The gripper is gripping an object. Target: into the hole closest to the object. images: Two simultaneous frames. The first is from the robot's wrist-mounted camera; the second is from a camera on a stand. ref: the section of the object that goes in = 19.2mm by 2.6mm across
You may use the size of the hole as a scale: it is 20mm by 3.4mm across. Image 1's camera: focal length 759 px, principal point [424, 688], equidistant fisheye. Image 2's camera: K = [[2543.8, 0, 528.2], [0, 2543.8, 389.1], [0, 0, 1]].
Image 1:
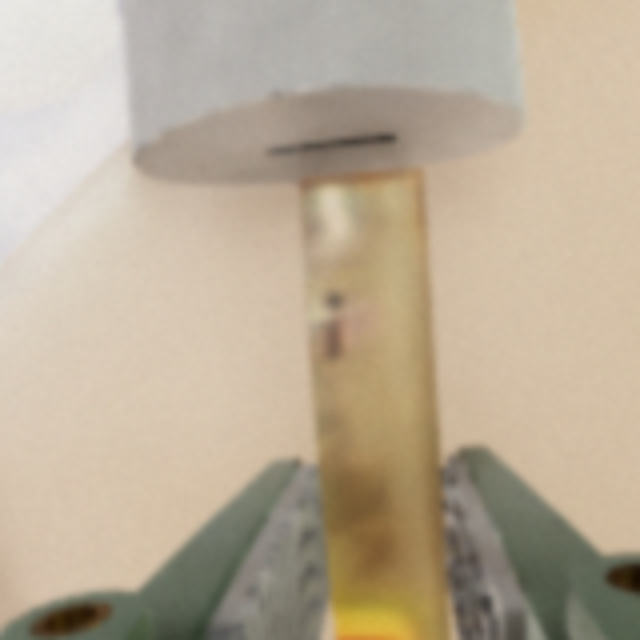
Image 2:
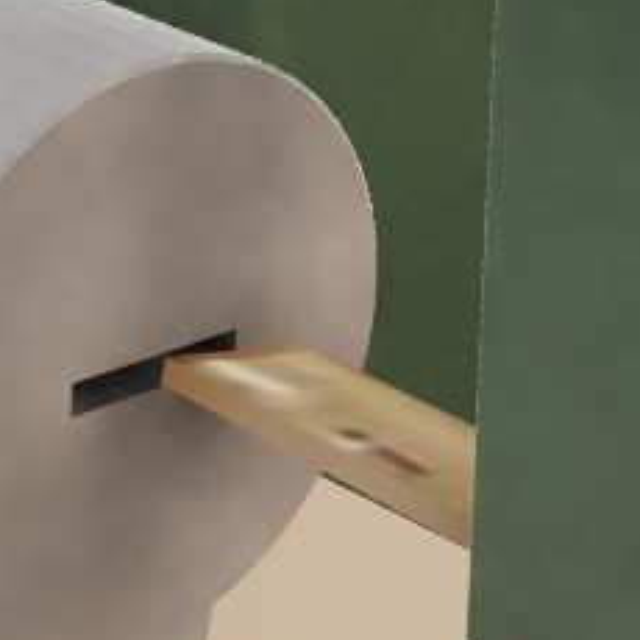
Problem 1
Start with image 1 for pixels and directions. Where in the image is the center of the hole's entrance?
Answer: [329, 144]
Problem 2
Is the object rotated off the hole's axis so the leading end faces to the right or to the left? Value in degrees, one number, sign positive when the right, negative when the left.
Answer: 1.3
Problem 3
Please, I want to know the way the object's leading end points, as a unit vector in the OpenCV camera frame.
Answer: [-0.06, -0.88, -0.47]
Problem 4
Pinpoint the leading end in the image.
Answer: [360, 170]
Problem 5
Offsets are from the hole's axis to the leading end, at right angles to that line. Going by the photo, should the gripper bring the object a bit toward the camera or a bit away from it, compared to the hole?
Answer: A bit away from the camera, 2.0 mm.
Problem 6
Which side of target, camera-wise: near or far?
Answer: Near.
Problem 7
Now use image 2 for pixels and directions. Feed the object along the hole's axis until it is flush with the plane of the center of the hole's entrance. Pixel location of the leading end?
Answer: [191, 342]
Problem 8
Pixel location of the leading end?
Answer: [231, 361]
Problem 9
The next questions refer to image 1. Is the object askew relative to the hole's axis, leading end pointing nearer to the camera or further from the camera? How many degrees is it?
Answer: nearer, 0.3°
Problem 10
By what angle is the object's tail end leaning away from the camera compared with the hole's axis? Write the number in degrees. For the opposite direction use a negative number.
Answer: 0.3
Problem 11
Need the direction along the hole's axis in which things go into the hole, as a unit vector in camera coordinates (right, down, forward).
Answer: [-0.08, -0.88, -0.46]
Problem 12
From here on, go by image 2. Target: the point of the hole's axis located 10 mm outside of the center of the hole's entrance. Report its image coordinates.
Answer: [232, 409]
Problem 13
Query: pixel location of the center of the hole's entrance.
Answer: [155, 372]
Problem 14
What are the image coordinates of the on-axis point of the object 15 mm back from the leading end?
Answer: [348, 420]
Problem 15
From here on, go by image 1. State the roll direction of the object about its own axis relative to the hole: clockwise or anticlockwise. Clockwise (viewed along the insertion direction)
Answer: clockwise
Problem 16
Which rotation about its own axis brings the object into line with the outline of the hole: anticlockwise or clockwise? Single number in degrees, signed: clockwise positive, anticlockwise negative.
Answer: -12.5
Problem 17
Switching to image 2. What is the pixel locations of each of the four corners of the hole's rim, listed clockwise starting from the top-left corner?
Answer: [71, 383], [236, 328], [234, 361], [70, 418]
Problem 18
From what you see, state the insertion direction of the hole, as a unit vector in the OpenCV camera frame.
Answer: [-0.76, -0.34, 0.55]
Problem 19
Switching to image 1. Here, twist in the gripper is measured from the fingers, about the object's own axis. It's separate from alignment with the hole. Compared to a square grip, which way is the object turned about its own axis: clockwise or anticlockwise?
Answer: clockwise
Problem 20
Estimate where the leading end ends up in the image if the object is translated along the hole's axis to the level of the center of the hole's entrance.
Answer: [357, 138]
